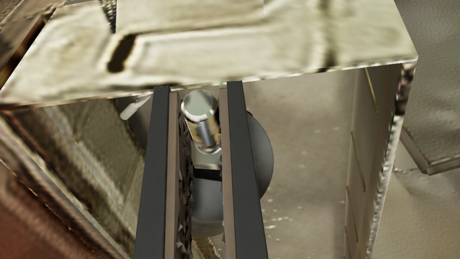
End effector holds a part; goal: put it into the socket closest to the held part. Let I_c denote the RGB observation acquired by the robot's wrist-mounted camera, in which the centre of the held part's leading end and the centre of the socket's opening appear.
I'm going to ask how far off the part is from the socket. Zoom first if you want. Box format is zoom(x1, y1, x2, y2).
zoom(140, 90, 280, 230)
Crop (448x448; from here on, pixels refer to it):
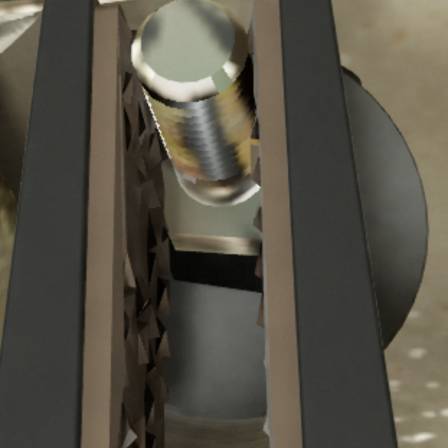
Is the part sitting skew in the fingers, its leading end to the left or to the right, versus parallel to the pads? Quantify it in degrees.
0 degrees
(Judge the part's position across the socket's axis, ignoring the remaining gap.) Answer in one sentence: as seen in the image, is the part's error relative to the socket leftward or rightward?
Its error is leftward.
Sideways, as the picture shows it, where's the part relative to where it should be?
Too far left
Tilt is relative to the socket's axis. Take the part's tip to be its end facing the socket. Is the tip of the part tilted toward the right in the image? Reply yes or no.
yes
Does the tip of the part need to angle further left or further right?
Further left
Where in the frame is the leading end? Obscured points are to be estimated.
[228, 184]
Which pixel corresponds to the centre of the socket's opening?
[230, 211]
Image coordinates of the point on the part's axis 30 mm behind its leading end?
[192, 58]
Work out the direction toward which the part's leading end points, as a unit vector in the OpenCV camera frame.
[0.06, 0.40, 0.92]
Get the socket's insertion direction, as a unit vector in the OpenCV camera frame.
[-0.14, 0.39, 0.91]
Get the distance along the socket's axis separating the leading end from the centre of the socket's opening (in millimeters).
8.1 mm
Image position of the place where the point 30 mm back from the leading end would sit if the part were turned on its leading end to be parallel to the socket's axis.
[262, 62]
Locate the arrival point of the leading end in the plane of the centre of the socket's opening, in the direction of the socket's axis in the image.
[221, 208]
